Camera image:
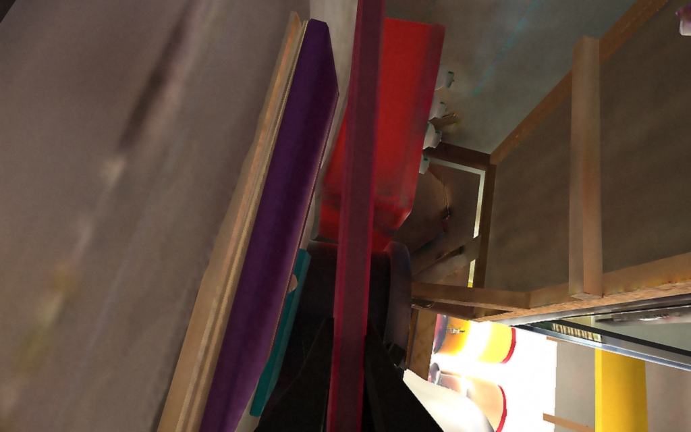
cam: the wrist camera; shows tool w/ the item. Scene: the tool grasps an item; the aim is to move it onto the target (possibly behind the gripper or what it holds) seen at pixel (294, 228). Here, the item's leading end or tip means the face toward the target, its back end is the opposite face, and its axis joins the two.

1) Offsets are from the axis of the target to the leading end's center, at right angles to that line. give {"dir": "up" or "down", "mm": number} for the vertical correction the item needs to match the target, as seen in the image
{"dir": "up", "mm": 1.2}

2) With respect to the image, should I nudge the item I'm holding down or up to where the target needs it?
up

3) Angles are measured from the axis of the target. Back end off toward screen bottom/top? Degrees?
Toward screen top, 10°

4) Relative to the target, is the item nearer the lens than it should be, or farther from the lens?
Nearer
